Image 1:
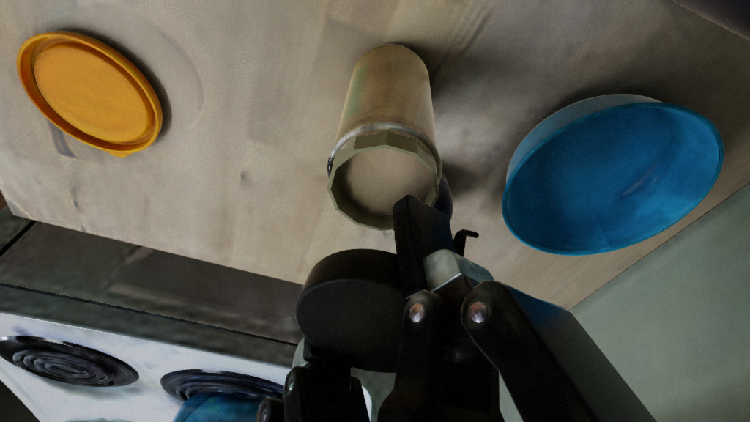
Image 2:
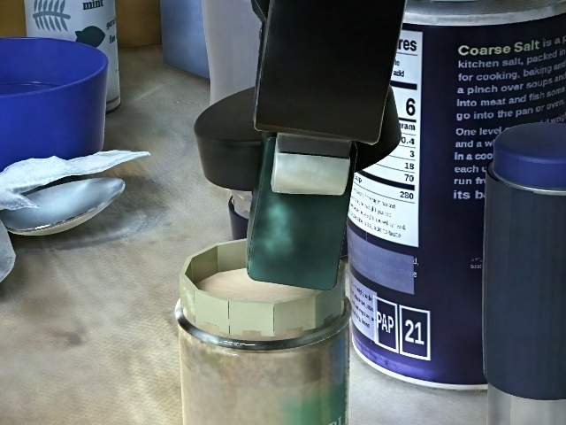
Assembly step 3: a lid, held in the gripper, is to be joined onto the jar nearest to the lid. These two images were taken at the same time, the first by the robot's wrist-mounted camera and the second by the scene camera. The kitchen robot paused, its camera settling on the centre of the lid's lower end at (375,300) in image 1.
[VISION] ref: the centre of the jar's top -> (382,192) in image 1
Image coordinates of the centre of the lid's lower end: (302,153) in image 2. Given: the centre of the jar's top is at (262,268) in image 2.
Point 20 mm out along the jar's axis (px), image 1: (380,229)
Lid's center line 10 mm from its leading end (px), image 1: (369,323)
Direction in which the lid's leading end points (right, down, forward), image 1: [0.20, -0.60, 0.78]
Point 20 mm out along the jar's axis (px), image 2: (261,198)
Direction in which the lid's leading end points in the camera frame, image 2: [0.19, 0.91, 0.37]
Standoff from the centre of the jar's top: 37 mm
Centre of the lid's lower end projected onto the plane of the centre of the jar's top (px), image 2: (303,291)
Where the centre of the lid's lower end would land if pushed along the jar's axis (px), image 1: (380,224)
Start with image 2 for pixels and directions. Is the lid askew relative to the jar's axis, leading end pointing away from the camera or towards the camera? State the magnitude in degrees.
0°
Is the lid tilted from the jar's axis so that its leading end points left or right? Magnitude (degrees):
Right, 10°
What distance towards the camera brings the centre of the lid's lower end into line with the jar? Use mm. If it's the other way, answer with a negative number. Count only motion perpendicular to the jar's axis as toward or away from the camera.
-15
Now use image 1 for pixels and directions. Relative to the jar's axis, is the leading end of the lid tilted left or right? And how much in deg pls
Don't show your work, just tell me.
Right, 8°
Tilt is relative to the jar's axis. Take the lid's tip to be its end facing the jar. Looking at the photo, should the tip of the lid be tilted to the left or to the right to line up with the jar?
To the left.
